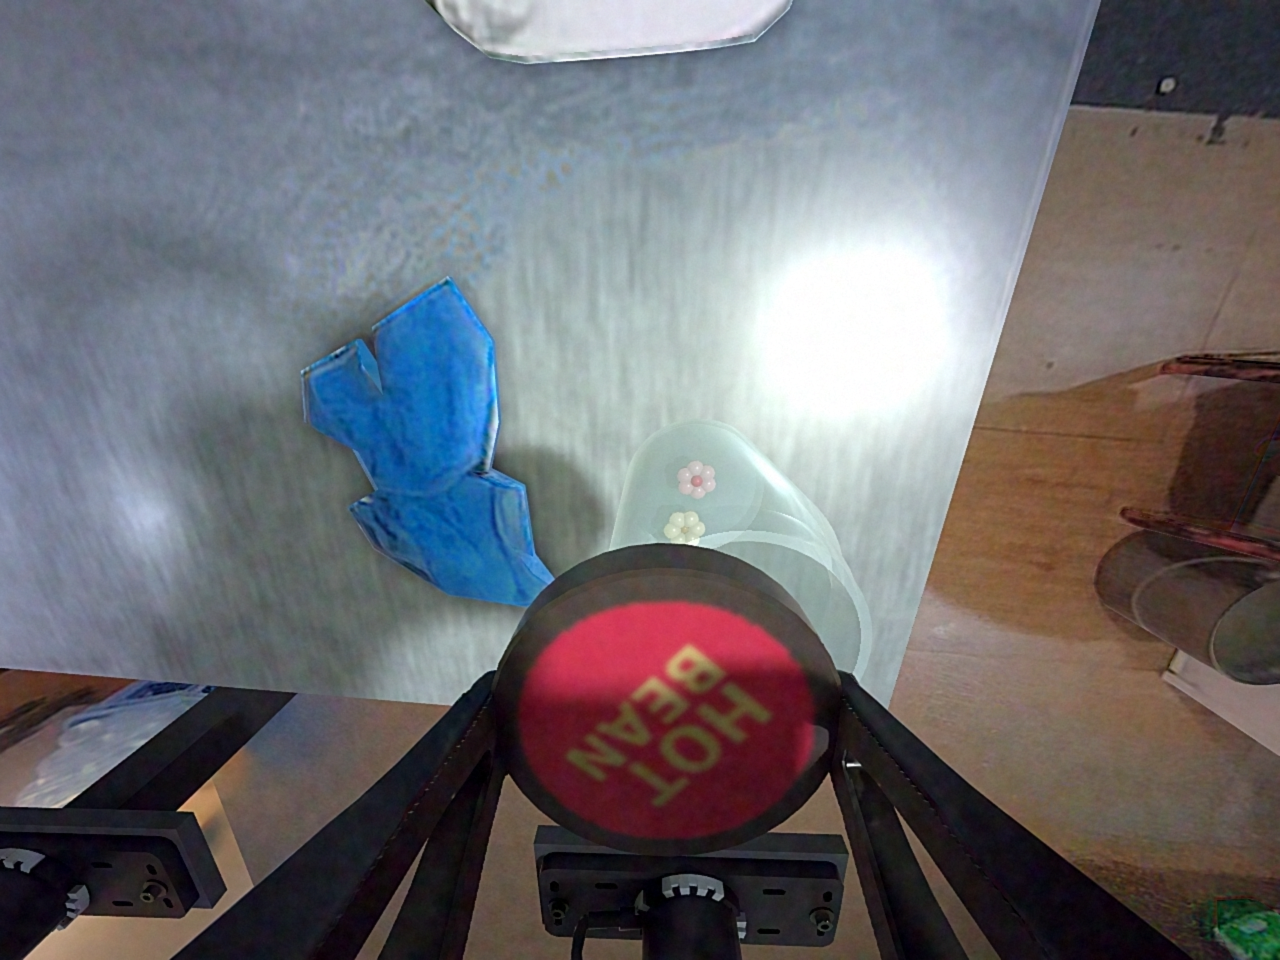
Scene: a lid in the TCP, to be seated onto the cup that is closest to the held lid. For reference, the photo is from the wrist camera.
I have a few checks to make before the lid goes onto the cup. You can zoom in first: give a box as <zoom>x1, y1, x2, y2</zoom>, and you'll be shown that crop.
<zoom>290, 250, 1000, 960</zoom>
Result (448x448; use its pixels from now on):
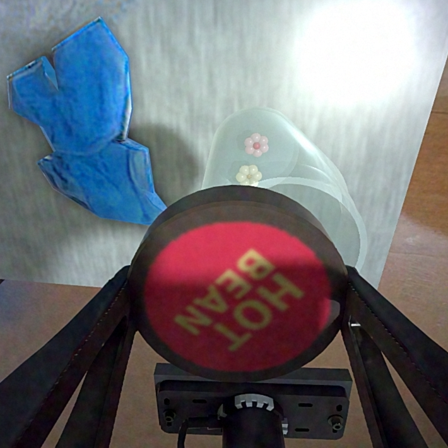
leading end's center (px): (235, 276)
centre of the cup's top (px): (284, 251)
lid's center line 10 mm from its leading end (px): (236, 299)
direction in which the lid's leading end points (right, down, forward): [0.03, -0.28, 0.96]
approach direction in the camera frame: [0.04, -0.30, 0.95]

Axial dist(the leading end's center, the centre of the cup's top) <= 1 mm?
no
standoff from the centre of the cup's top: 6.0 mm
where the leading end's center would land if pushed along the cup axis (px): (235, 264)

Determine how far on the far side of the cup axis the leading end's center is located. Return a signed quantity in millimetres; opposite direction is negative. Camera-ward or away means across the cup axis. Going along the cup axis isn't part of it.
3.6

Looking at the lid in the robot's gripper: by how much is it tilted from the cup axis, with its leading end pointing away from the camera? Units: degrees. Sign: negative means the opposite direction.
1
